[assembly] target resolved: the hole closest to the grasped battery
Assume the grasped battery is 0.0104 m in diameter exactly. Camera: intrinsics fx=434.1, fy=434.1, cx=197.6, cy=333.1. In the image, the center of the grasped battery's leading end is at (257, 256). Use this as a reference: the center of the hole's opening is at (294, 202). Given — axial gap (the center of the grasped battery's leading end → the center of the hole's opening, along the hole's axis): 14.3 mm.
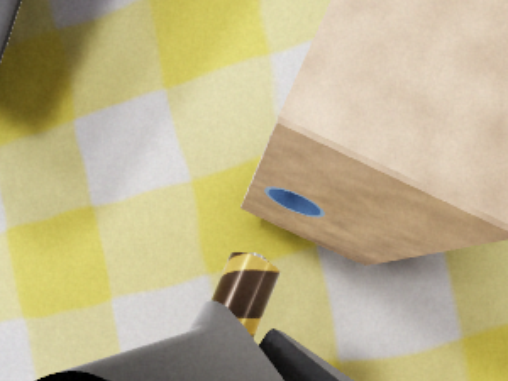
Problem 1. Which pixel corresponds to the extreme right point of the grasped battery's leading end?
(281, 266)
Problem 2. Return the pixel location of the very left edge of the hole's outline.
(268, 191)
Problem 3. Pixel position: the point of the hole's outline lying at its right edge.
(320, 214)
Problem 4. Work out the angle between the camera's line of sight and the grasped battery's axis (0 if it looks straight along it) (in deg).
73°
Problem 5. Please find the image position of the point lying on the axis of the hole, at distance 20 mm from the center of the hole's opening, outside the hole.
(253, 290)
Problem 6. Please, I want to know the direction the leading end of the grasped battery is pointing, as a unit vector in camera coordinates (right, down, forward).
[0.38, -0.92, 0.08]
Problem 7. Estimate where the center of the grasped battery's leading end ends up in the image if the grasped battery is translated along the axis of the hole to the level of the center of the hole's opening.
(289, 187)
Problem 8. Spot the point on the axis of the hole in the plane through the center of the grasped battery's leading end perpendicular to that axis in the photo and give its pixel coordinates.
(264, 265)
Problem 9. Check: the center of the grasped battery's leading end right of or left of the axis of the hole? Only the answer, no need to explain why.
left
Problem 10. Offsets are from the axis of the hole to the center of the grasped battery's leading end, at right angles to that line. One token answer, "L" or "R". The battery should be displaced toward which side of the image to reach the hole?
R
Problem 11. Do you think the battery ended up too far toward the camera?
Yes
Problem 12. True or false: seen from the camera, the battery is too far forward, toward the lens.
True
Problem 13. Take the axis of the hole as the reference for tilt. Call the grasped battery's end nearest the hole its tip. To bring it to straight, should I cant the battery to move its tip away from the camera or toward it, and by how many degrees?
Tip toward the camera, 9°
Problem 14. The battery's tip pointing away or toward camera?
away
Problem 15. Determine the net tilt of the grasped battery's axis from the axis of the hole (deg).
10°
